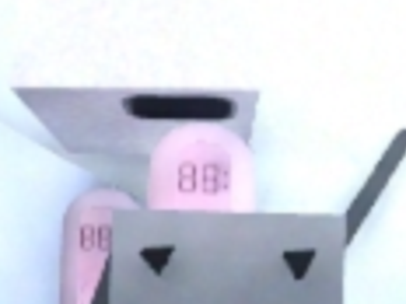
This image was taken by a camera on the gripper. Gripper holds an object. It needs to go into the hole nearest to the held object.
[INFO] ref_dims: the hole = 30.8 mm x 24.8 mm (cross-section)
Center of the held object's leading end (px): [202, 132]
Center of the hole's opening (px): [179, 108]
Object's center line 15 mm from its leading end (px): [200, 180]
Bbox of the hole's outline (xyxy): [127, 96, 230, 119]
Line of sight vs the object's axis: 68°
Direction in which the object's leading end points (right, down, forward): [0.02, -0.95, 0.30]
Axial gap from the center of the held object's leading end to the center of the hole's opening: 7.8 mm
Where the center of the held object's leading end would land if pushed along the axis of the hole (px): [202, 107]
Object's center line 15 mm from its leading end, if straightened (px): [200, 182]
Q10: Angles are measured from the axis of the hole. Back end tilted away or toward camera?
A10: toward
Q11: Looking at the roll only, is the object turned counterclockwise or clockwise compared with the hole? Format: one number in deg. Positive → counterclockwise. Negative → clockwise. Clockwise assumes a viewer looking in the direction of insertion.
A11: -5
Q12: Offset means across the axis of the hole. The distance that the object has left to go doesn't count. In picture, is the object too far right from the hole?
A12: Yes
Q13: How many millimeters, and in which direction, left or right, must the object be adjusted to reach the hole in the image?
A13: 6.9 mm, left
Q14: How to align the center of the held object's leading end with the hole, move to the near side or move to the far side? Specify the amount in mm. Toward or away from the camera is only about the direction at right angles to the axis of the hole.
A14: Hard to tell from this view: somewhere between 3.0 mm to the near side and 13.0 mm to the far side. A closer look or another angle would help.
